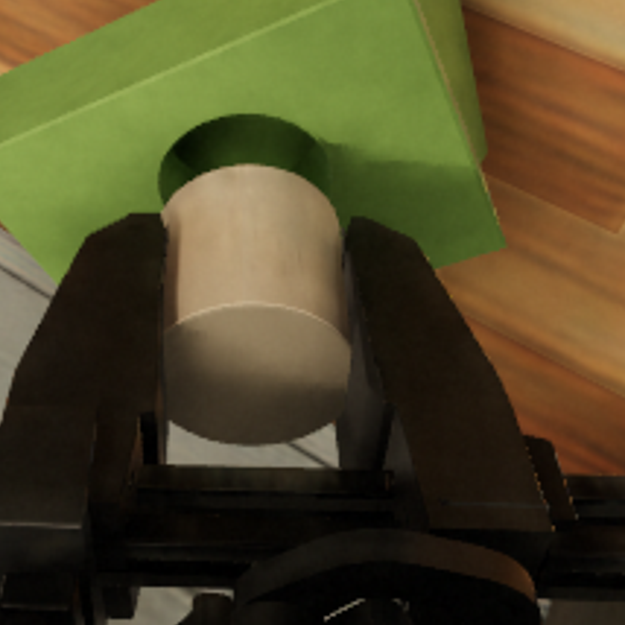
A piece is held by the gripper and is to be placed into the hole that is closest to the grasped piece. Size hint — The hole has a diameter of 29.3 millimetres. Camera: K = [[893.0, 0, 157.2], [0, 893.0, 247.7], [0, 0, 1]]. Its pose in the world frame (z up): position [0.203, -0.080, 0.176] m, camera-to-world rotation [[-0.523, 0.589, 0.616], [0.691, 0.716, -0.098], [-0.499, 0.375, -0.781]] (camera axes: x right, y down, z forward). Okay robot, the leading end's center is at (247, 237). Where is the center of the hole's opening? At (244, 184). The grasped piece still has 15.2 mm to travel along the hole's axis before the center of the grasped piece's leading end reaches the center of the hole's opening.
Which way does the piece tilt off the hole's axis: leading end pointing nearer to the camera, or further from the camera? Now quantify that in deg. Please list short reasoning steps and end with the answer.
Leading end at (247, 237)
20 mm back along its center line: (249, 330)
If it were straight, that would be at (250, 336)
The difference has a component of 6.0 px nearer to the camera
At about 4.62 px/mm, that's 6.0 / 4.62 = 1.3 mm
Its tail end leans asin(1.3 / 20) = 4° that way, so its leading end points further from the camera
Final answer: 4° further

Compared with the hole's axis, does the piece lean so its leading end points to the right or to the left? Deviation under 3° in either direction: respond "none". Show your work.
Leading end at (247, 237)
20 mm back along its center line: (249, 330)
If it were straight, that would be at (250, 336)
The difference has a component of 1.2 px to the left
At about 7.21 px/mm, that's 1.2 / 7.21 = 0.2 mm
Its tail end leans asin(0.2 / 20) = 1° that way, so its leading end points to the right
Final answer: none

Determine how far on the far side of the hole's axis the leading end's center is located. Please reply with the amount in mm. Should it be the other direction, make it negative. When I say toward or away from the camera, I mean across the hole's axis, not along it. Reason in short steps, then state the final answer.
Leading end at (247, 237), hole at (244, 184)
Gap along the axis ≈ 15.2 mm
Pushed straight in, it lands at (244, 174)
Its miss has a component of 10.0 px nearer to the camera
Scale that way ≈ 4.53 px/mm
Offset = 10.0 / 4.53 = 2.2 mm
Final answer: -2.2

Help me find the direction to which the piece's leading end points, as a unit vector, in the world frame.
[0.05, -0.50, -0.86]

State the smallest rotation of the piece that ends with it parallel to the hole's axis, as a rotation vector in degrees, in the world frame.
[-3, 2, -1]
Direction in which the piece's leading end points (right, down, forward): [0.06, -0.66, 0.75]
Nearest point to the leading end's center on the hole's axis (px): (246, 247)
